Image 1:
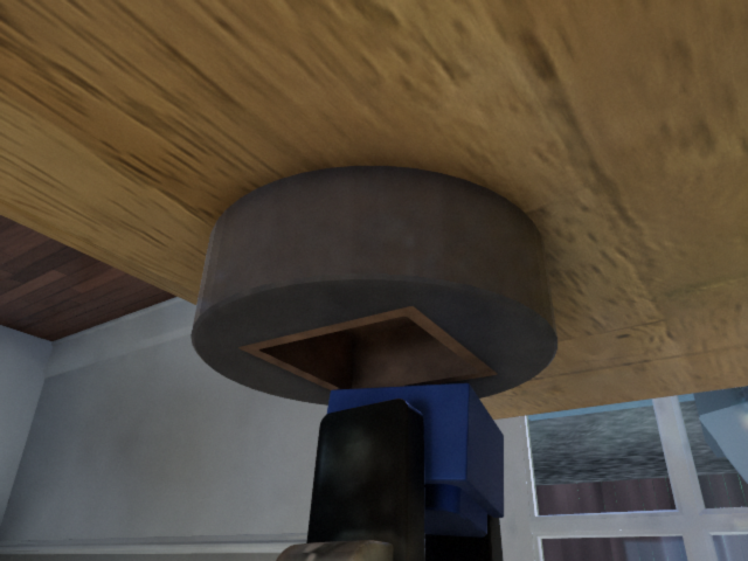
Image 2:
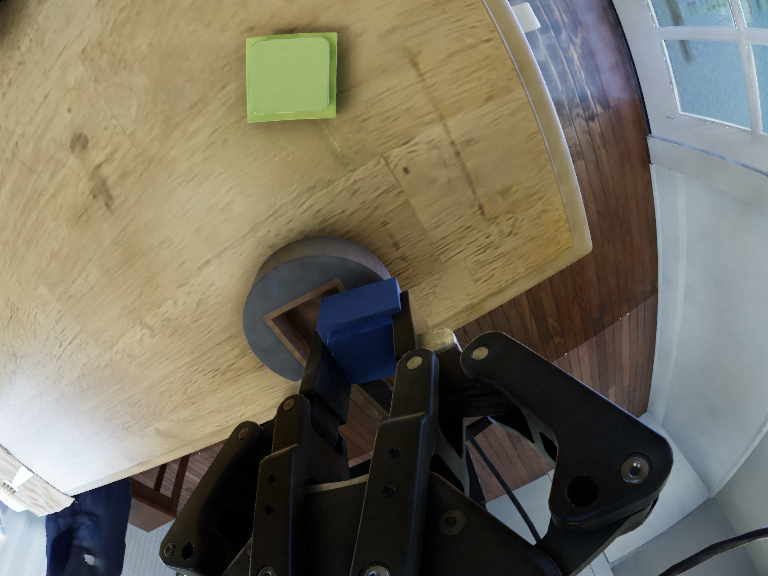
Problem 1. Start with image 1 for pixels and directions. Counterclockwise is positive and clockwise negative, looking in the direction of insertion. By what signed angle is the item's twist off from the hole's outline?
-8.0°
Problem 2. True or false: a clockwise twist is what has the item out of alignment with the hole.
True
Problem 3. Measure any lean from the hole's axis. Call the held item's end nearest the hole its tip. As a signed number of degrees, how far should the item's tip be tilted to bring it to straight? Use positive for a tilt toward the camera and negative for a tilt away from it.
+4.7°
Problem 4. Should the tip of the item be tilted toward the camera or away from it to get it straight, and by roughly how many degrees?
Toward the camera, 4.7°
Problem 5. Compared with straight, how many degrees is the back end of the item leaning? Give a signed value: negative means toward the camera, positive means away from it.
-4.7°
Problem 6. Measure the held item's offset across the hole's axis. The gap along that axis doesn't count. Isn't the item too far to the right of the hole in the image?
Yes
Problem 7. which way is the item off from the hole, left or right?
right
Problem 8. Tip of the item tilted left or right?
Right
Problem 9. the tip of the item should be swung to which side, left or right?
left
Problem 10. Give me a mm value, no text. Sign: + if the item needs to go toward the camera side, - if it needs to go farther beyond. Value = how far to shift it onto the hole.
21
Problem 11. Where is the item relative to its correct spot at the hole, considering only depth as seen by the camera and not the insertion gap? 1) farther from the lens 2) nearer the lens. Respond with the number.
1
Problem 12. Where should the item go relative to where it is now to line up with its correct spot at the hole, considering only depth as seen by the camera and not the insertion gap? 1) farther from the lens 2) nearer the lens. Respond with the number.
2
